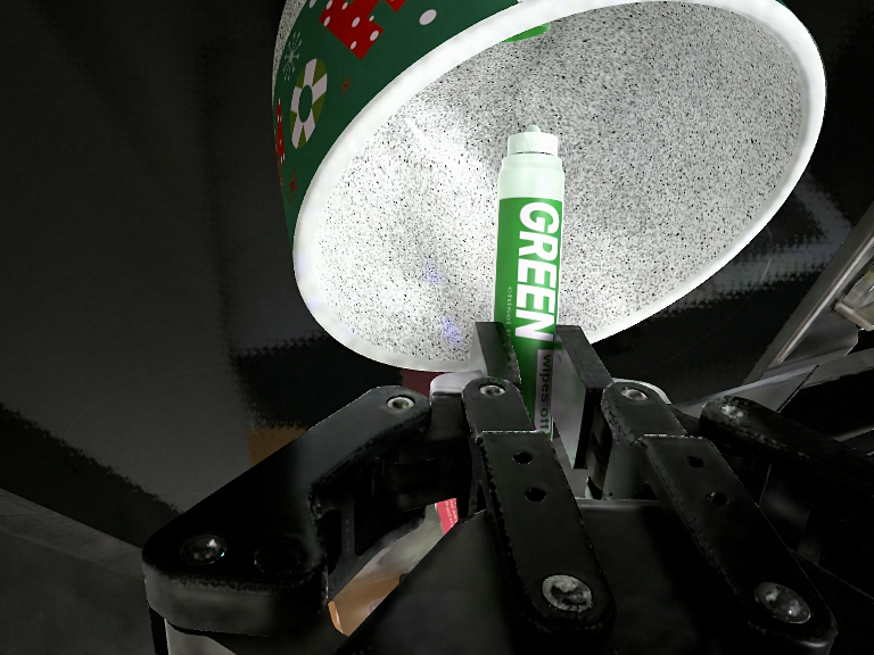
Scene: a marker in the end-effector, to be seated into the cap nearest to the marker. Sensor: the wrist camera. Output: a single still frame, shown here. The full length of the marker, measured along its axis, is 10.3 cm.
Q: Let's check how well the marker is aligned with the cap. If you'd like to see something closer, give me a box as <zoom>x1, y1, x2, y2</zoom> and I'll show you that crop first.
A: <zoom>270, 0, 700, 430</zoom>
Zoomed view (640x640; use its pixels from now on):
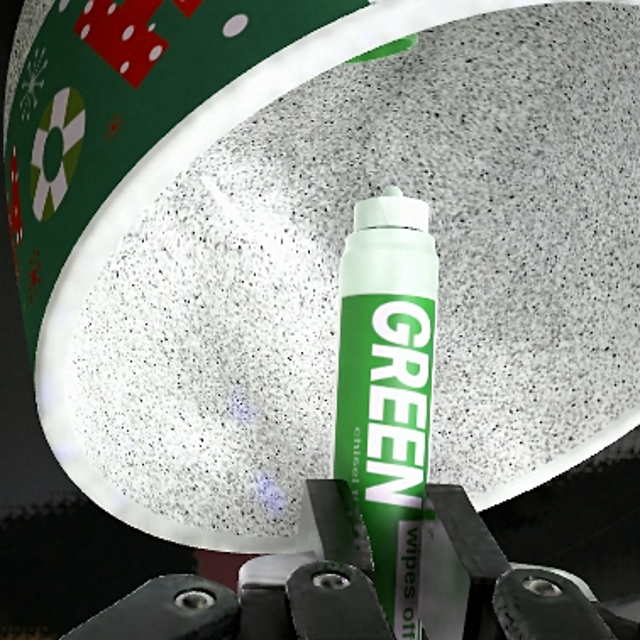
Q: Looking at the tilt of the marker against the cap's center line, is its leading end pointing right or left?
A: Right
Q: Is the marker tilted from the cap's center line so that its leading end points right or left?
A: Right
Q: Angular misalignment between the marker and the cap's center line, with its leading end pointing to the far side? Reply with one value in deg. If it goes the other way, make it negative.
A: 12.5
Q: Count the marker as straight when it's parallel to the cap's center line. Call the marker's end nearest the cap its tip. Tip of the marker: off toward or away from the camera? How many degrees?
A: Away, 12.5°
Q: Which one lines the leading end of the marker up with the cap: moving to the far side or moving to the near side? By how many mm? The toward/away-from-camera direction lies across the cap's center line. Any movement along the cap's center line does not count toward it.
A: 0.0 mm
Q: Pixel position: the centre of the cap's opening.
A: (372, 51)
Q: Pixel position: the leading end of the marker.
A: (392, 186)
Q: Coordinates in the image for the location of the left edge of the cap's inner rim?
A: (332, 59)
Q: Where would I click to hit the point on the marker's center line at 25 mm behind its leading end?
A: (385, 324)
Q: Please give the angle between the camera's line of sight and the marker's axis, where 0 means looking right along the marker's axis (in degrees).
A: 73.9
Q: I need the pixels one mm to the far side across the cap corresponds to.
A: 1.2
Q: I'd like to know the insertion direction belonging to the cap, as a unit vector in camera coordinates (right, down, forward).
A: [-0.16, -0.96, -0.21]
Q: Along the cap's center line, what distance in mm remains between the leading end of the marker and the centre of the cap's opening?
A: 23.2 mm
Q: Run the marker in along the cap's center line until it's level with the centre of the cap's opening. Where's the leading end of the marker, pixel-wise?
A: (374, 50)
